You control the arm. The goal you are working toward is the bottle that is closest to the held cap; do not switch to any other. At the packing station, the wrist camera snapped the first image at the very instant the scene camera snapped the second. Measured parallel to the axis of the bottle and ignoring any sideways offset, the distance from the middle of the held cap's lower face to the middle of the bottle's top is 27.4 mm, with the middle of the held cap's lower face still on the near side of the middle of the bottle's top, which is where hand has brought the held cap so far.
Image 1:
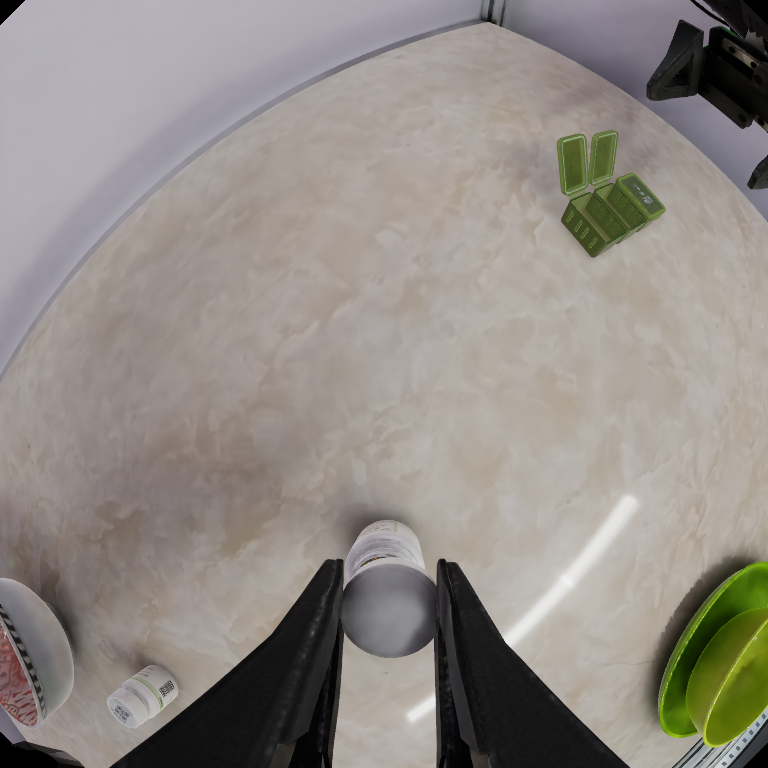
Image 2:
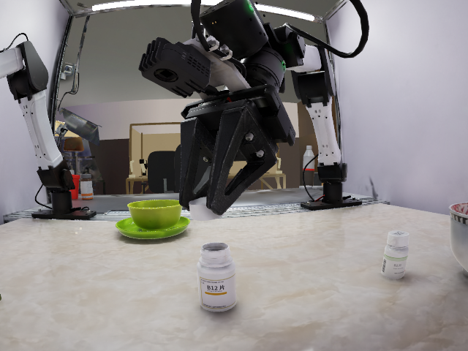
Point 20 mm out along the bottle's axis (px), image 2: [214, 223]
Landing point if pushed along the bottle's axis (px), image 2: [209, 246]
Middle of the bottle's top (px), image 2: [215, 246]
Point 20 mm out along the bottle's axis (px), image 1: [380, 602]
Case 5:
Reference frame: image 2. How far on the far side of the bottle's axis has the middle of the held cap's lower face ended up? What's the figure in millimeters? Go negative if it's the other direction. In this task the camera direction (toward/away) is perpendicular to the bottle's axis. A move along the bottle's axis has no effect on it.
0
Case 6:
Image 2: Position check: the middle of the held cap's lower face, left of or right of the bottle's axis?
Left
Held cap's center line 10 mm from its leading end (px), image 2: [206, 203]
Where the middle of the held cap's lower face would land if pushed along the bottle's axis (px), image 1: [392, 576]
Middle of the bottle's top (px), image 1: [382, 583]
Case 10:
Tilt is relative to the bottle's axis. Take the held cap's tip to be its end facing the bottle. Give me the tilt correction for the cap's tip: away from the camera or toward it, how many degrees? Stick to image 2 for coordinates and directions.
Toward the camera, 5°
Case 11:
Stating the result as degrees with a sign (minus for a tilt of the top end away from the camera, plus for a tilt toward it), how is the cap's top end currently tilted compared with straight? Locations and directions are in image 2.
+5°
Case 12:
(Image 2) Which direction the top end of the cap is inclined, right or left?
It is inclined to the left.
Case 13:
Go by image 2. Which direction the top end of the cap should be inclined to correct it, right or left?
It should be inclined to the right.
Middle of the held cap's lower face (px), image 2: [207, 215]
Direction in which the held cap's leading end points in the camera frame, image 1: [0.03, 0.34, 0.94]
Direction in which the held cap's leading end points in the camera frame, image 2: [0.10, 0.99, 0.13]
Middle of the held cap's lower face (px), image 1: [391, 601]
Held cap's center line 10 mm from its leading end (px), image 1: [390, 610]
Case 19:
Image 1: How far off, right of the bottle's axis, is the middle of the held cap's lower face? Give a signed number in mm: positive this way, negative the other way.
3
